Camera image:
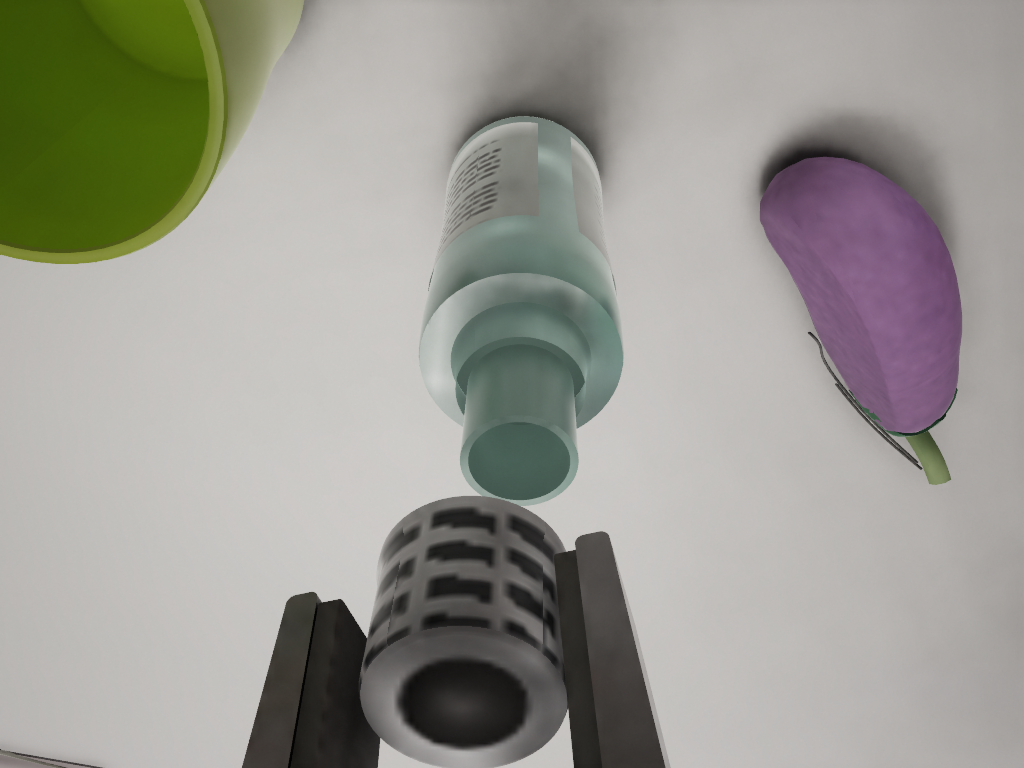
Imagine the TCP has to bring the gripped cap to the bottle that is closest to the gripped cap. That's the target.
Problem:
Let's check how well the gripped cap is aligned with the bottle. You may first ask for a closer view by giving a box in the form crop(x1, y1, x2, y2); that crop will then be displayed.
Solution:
crop(210, 228, 750, 768)
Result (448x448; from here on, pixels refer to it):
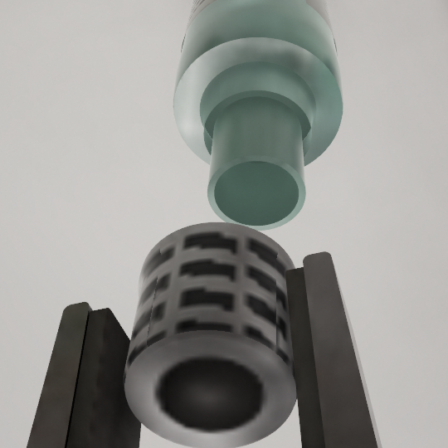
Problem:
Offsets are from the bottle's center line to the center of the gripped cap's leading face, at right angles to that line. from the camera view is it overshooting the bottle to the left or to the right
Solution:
to the left
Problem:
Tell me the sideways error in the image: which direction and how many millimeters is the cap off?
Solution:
Left, 6.2 mm
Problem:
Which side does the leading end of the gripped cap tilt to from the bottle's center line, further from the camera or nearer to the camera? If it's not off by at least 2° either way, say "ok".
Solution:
Further
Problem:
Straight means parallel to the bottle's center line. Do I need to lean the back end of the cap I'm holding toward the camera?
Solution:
No.
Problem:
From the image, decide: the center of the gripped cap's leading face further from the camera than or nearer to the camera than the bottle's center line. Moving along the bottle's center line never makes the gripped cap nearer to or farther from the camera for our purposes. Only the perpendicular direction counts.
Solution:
Nearer
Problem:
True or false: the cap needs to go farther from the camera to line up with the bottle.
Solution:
True
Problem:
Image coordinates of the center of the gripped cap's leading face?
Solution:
(219, 286)
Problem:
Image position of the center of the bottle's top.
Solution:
(256, 194)
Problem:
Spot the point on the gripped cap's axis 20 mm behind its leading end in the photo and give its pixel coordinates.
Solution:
(211, 378)
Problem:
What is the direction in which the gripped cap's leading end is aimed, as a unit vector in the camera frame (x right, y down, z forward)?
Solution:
[0.02, -0.49, 0.87]
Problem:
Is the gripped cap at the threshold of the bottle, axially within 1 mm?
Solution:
No
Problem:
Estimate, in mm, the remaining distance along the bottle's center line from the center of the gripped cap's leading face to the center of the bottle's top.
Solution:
25.7 mm
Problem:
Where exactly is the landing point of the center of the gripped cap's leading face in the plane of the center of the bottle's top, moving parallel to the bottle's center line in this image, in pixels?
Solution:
(226, 189)
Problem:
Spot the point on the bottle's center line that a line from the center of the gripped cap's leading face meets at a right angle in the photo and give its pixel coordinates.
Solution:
(254, 291)
